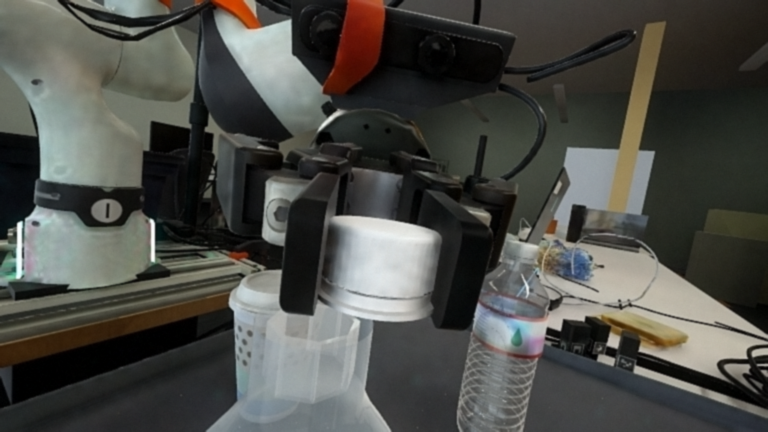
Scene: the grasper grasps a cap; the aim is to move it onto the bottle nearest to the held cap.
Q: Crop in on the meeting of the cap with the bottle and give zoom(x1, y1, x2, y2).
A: zoom(200, 72, 560, 432)
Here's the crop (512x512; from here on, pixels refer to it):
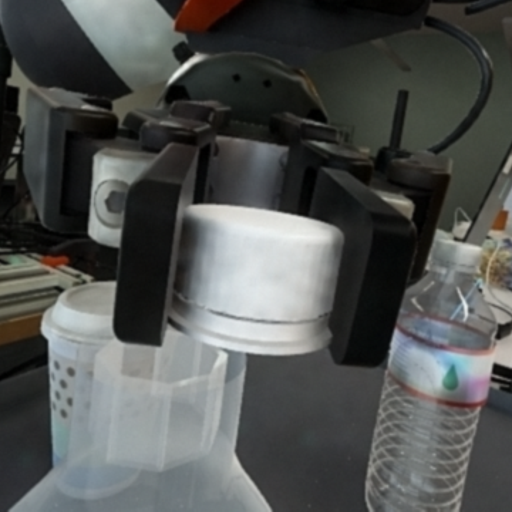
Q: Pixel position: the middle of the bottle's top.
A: x=164, y=354
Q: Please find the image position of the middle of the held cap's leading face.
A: x=248, y=319
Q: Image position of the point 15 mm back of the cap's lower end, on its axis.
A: x=262, y=226
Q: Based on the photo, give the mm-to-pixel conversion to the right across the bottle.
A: 6.1
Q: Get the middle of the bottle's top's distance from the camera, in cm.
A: 8.0 cm
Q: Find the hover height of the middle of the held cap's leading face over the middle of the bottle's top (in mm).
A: 8.9 mm
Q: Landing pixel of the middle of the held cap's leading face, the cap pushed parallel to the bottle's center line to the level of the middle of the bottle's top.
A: x=241, y=372
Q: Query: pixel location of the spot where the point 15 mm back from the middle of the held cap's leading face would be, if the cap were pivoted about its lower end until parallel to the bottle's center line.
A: x=260, y=226
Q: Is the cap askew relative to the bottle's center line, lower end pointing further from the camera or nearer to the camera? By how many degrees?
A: Nearer, 0.8°
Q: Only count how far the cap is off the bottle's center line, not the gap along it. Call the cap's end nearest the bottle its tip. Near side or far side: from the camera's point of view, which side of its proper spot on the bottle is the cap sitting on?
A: Near side
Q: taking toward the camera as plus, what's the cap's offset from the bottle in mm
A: +3.7 mm
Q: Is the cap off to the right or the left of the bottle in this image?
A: The right
